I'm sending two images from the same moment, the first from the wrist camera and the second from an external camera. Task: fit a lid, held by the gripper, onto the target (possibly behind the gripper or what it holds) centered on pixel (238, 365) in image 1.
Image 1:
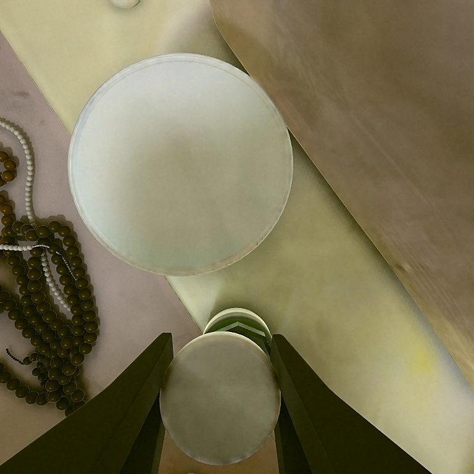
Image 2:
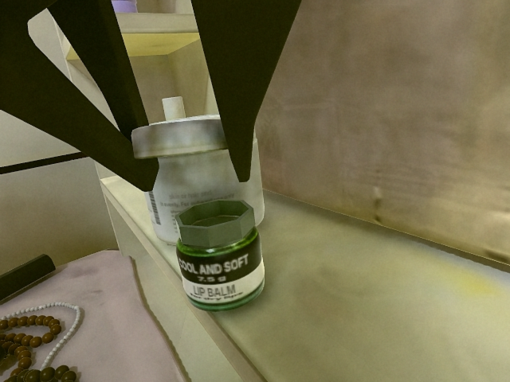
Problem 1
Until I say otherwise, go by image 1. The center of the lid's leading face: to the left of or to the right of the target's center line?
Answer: Left
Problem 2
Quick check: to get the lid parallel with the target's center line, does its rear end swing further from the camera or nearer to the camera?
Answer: Further
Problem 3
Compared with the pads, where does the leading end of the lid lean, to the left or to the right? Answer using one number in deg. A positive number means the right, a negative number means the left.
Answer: 0
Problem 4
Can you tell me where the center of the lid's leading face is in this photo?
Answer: (221, 390)
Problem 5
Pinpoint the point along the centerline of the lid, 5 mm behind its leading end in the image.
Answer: (220, 394)
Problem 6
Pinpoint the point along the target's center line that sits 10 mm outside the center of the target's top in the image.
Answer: (239, 376)
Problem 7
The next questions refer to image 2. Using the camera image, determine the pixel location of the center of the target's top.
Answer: (213, 212)
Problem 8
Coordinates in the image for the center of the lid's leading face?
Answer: (187, 153)
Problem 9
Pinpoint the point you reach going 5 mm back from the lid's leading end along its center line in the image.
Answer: (185, 138)
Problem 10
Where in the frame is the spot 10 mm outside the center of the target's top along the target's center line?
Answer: (209, 184)
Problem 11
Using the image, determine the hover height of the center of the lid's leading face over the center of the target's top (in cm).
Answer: 2.11
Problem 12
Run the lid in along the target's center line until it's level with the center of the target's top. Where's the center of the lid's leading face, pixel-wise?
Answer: (198, 213)
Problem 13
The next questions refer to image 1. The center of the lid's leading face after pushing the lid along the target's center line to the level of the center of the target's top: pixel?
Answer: (222, 364)
